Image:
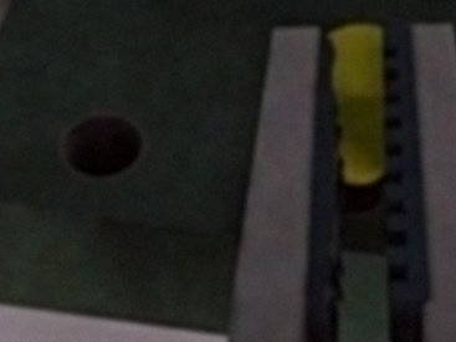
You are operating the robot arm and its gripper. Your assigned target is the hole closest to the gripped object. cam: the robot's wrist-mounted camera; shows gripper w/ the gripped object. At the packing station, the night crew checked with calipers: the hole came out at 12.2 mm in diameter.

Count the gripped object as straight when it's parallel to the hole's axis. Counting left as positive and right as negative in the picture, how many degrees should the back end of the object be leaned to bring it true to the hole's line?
-7°
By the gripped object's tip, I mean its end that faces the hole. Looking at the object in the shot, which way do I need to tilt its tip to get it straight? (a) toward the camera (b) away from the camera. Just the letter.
a
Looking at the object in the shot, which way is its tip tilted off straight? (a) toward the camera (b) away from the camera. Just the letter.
b
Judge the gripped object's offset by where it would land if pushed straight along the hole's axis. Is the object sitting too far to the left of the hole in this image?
No
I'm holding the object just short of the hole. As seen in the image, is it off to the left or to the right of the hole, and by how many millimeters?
To the right, 0.6 mm
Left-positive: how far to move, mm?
0.6 mm
